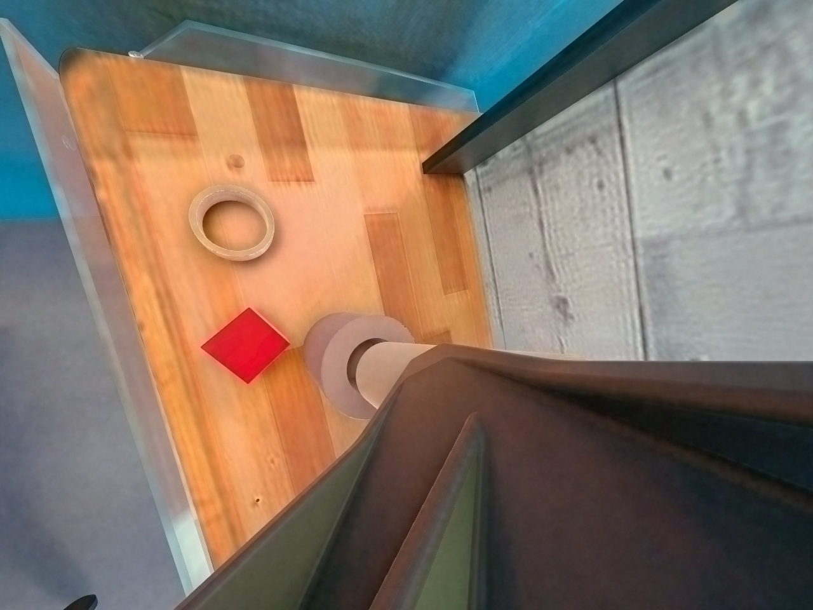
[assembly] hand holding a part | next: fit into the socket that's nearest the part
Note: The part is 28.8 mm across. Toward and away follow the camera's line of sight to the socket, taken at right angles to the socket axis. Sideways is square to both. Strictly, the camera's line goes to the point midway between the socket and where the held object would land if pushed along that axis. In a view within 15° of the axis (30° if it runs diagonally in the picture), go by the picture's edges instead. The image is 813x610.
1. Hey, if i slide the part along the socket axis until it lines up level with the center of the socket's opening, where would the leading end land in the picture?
(374, 366)
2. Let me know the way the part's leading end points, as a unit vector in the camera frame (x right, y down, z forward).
[-0.41, 0.10, 0.91]
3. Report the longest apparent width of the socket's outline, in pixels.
60
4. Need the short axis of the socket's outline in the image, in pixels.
52
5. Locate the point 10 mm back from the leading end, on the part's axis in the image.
(393, 376)
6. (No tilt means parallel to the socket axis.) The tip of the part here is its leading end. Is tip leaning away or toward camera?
away
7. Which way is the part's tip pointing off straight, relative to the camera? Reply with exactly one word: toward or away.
away
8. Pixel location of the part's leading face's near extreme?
(359, 359)
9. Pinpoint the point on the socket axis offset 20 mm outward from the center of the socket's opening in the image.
(392, 375)
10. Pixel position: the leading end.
(386, 373)
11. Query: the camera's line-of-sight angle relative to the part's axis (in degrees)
21
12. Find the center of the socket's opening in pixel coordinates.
(375, 366)
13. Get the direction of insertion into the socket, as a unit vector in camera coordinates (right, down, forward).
[-0.48, 0.00, 0.87]
